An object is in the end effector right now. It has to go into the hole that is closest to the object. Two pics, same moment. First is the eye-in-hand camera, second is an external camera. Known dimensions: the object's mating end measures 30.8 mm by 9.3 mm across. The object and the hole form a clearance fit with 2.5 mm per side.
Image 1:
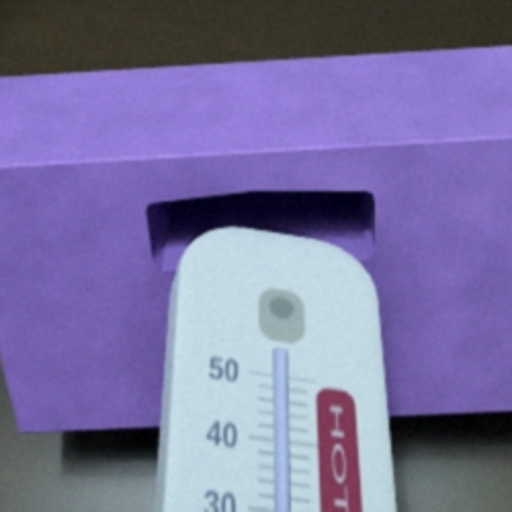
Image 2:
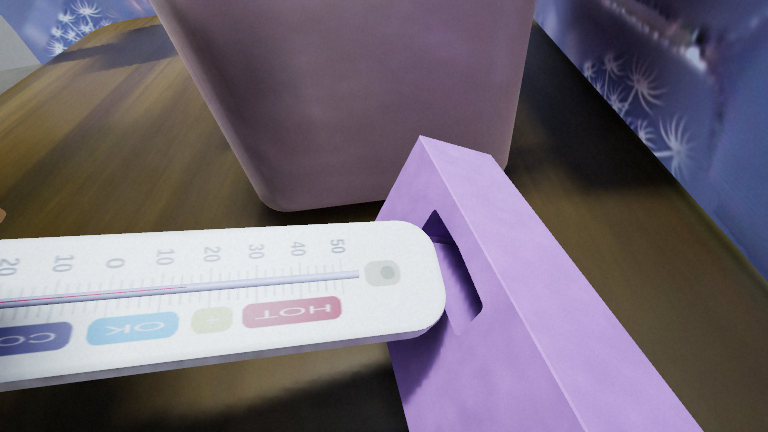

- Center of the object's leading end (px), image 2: (436, 274)
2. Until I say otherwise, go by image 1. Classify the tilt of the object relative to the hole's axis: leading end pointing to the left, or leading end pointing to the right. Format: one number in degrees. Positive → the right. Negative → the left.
0
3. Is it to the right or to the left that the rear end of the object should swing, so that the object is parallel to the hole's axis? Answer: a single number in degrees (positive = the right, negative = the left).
0
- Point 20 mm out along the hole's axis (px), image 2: (381, 258)
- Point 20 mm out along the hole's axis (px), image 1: (261, 306)
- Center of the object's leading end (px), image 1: (273, 247)
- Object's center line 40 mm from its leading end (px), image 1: (275, 481)
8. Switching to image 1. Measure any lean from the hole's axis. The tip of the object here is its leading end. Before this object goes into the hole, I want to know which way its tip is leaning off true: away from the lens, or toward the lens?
Toward the lens
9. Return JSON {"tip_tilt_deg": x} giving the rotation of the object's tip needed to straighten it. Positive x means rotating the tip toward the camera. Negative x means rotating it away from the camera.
{"tip_tilt_deg": -16}
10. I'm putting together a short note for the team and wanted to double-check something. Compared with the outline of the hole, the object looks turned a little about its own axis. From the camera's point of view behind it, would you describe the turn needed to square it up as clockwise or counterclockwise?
Counterclockwise
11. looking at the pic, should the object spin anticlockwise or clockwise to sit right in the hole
anticlockwise
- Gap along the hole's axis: 2.9 mm
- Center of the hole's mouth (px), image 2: (445, 265)
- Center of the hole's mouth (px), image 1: (261, 229)
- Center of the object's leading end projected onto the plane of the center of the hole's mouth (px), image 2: (445, 274)
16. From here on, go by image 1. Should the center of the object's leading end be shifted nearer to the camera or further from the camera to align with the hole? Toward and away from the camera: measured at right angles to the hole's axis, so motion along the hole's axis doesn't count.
Nearer
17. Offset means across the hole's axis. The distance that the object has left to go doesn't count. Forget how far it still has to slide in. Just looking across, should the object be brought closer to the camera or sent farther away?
closer
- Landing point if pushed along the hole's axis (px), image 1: (273, 237)
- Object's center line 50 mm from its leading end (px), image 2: (242, 291)
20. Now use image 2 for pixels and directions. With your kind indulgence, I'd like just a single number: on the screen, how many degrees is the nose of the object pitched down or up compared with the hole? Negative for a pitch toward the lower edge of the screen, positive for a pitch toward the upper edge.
+10°
